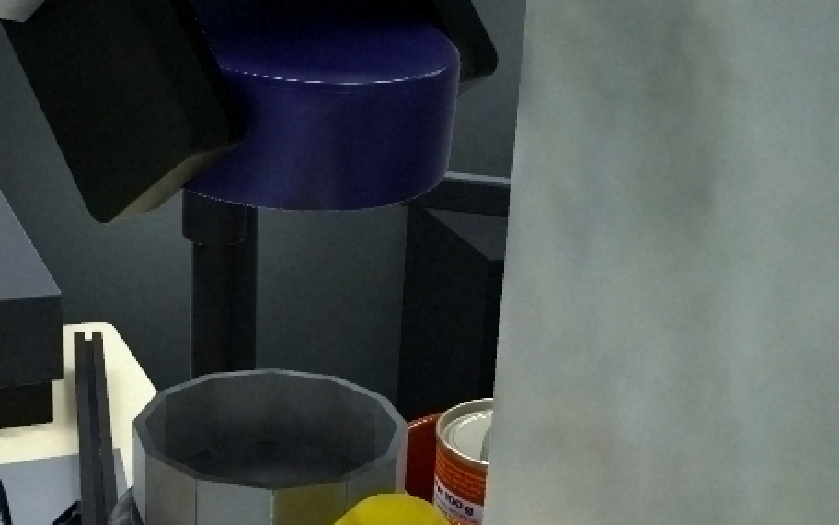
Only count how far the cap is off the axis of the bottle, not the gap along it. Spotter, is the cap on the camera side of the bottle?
No

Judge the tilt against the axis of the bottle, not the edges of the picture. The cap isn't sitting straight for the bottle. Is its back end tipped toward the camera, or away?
Toward

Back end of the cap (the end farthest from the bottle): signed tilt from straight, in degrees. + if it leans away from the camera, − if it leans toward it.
-7°

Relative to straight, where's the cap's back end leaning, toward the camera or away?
It's leaning toward the camera.

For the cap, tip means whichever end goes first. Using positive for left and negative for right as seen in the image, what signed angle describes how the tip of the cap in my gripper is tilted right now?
4°

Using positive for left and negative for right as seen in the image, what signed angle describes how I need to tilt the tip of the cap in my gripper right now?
-4°

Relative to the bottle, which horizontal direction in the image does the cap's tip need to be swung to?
Right
